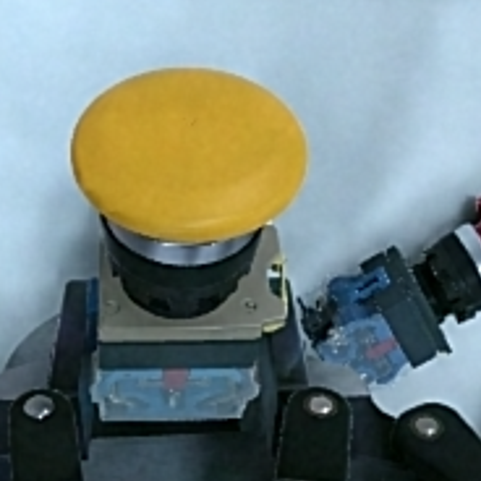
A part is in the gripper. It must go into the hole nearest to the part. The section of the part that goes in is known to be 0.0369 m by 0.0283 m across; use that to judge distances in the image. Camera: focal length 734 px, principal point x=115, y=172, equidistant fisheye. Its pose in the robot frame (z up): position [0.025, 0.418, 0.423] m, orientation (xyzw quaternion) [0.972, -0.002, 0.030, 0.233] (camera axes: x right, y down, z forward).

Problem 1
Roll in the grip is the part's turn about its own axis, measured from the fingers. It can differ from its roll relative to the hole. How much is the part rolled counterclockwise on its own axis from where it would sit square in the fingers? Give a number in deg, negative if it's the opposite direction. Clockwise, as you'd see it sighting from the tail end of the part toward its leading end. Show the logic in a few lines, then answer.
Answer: Across its leading end, its midline runs from x=102, y=373 to x=234, y=371
Square in the fingers, that would run from x=102, y=371 to x=234, y=373
So it's rolled about 2° counterclockwise
Final answer: 2
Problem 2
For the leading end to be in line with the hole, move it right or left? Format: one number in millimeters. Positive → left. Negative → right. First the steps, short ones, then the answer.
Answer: Leading end at x=168, y=373, hole at x=169, y=387
Gap along the axis ≈ 4.6 mm
Pushed straight in, it lands at x=167, y=386
Its miss has a component of 1.5 px left
Scale that way ≈ 4.07 px/mm
Offset = 1.5 / 4.07 = 0.4 mm
Final answer: -0.4
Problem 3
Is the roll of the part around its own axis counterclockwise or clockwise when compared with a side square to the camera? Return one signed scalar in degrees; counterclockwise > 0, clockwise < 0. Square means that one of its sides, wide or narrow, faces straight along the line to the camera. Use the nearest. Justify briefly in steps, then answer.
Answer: Across its leading end, its midline runs from x=102, y=373 to x=234, y=371
Square to the camera, that would run from x=103, y=367 to x=234, y=377
So it's rolled about 6° counterclockwise
Final answer: 6
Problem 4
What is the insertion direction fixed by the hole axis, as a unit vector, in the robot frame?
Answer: [0.00, -1.00, 0.00]
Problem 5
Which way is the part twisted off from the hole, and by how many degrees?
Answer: Clockwise, 4°
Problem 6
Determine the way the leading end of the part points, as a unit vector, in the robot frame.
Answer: [0.04, -0.95, -0.31]
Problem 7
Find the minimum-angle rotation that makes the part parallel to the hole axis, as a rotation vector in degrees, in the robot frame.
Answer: [-18, 0, -3]
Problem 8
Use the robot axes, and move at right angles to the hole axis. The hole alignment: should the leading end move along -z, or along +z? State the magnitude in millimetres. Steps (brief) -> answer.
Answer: Move right ≈ 0.4 mm, along [0.99, 0.00, 0.17]
Move to the far side ≈ -0.4 mm, along [0.17, 0.00, -0.99]
z: 0.4 × 0.17 + -0.4 × -0.99 = 0.5 mm
Final answer: +z, 0.5 mm
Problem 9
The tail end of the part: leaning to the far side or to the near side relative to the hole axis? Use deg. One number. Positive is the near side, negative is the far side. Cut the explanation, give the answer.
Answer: 18
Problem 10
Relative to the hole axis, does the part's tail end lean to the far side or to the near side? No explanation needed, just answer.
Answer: near side
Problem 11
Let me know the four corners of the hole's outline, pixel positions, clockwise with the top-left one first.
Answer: x=85, y=348, x=237, y=342, x=262, y=429, x=88, y=438
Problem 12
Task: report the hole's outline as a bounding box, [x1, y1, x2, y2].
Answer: [85, 342, 262, 438]
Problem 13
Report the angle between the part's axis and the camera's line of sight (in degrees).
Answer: 29°
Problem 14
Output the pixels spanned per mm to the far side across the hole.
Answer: 2.8
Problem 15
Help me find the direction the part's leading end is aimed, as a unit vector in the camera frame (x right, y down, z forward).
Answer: [0.02, 0.71, 0.71]
